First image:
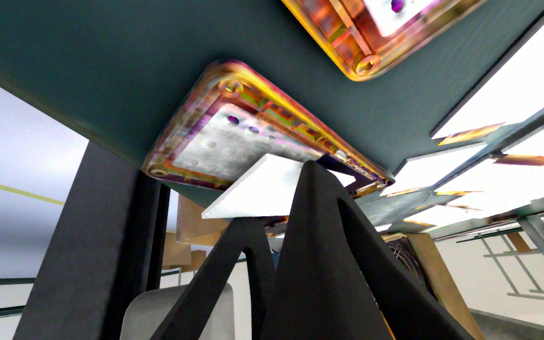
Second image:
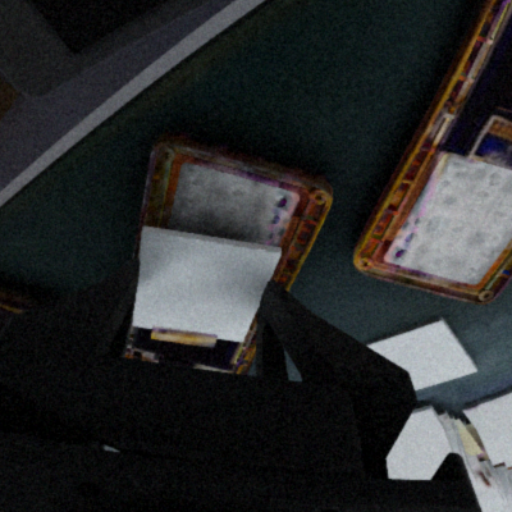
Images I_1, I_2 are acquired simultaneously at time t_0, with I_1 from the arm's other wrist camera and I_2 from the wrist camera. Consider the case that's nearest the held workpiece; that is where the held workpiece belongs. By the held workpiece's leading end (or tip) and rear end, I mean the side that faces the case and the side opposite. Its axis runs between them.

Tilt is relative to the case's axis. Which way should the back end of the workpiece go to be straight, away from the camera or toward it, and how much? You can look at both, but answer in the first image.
Toward the camera, 2 degrees.
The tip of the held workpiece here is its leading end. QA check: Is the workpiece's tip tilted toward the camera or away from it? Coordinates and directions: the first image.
The tip is tilted 2° toward the camera.
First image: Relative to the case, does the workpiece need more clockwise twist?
Yes.
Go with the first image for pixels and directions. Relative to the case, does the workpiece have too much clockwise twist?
No.
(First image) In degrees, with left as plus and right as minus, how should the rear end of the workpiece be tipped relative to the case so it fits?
+8°
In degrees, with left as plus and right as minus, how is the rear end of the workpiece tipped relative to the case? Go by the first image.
-8°
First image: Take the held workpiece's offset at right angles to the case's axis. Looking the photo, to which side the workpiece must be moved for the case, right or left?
Right
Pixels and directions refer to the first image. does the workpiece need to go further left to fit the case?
no
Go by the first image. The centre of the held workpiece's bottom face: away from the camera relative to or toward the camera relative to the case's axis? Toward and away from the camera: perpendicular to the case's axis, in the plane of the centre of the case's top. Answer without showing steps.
toward
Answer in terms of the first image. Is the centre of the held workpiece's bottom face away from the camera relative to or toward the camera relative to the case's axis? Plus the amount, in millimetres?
toward, 7.8 mm
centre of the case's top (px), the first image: [301, 180]
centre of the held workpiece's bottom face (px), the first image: [285, 192]
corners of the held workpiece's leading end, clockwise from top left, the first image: [200, 213], [266, 152], [354, 176], [293, 211]
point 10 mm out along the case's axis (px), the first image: [306, 199]
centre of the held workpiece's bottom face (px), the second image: [199, 288]
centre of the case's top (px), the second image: [203, 293]
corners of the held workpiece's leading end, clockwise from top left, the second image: [142, 224], [282, 247], [243, 336], [133, 320]
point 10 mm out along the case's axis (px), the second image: [198, 315]
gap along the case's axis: 7.5 mm
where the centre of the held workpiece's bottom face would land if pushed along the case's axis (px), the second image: [203, 271]
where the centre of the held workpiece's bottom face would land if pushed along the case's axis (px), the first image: [282, 177]
